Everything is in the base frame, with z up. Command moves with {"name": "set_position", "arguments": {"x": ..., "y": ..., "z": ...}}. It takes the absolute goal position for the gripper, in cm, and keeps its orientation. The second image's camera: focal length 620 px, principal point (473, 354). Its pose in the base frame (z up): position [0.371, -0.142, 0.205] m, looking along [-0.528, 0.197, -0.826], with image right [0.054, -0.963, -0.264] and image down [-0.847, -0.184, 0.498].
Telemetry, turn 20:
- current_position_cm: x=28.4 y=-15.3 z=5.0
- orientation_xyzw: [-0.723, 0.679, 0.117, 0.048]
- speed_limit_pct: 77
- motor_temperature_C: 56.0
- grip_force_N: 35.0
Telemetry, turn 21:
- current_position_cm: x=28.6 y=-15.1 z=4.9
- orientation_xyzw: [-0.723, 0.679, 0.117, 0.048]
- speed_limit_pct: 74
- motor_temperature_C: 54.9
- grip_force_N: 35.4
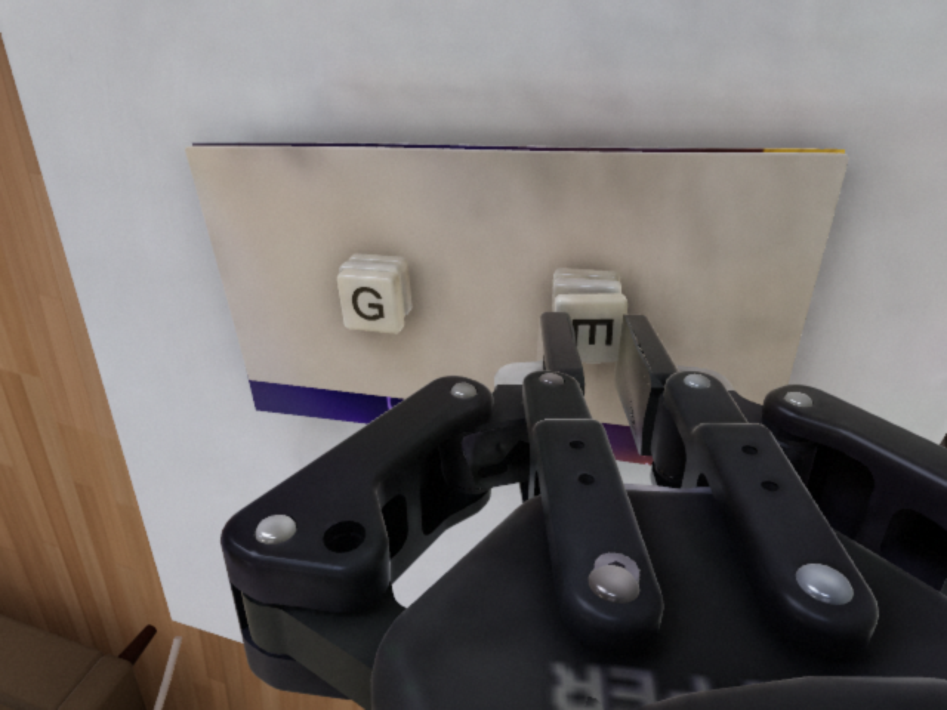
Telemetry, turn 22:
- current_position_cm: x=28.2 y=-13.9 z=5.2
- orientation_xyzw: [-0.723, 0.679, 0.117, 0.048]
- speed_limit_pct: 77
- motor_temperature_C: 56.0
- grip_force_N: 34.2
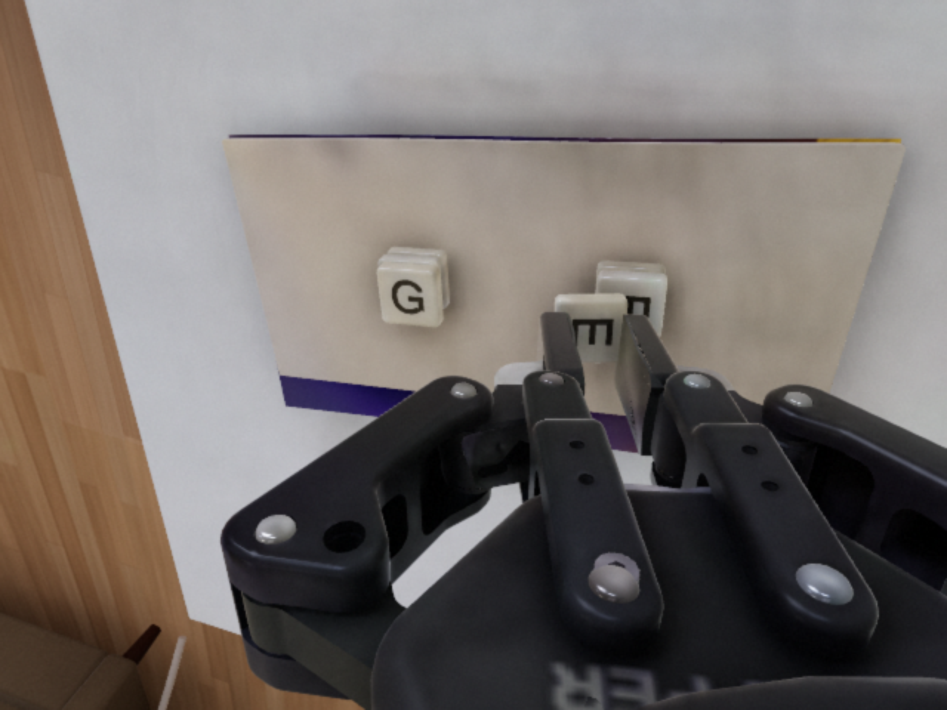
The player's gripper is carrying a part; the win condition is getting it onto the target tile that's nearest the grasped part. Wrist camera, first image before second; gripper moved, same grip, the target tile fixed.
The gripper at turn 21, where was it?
x=28.6 y=-15.1 z=4.9
